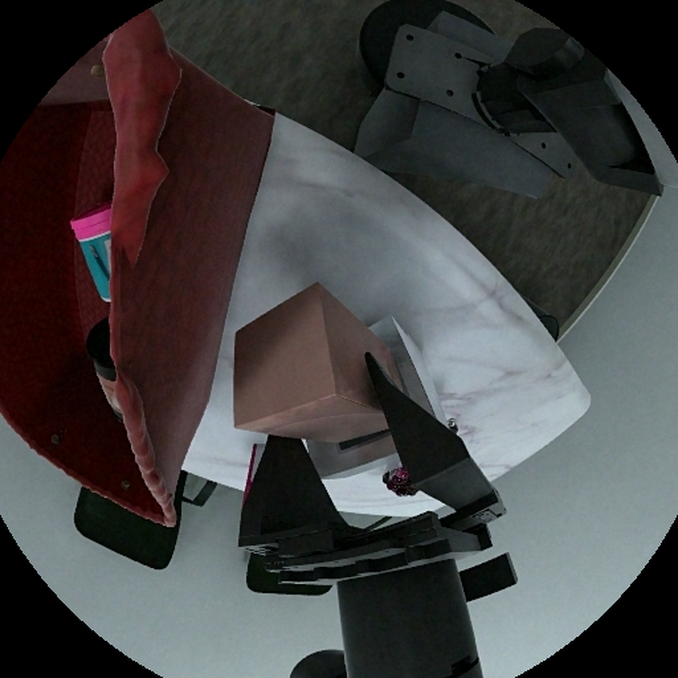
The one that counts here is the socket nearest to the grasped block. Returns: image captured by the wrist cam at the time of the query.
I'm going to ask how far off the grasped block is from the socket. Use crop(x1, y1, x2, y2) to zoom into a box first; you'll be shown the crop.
crop(240, 330, 450, 540)
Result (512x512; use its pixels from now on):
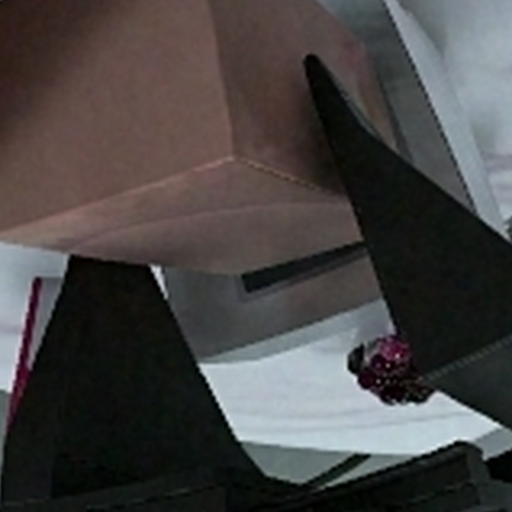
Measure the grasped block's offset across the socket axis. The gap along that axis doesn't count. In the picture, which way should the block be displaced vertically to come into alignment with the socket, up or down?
Down
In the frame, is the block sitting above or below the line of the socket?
Above
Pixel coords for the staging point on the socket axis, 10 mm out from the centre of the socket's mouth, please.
(290, 168)
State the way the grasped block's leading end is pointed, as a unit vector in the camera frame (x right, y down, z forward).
[0.51, 0.37, 0.77]
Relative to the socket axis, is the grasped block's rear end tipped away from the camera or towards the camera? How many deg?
Towards, 1°
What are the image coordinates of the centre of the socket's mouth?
(305, 175)
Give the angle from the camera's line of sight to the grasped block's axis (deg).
28°
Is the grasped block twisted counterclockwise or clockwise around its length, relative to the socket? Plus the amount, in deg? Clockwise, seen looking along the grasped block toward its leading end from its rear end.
Clockwise, 6°
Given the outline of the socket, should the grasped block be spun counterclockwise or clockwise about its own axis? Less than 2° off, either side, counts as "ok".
Counterclockwise
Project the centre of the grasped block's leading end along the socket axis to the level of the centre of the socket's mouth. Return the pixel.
(307, 166)
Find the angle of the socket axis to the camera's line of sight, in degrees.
29°
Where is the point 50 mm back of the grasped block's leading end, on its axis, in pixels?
(216, 126)
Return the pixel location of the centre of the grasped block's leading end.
(304, 164)
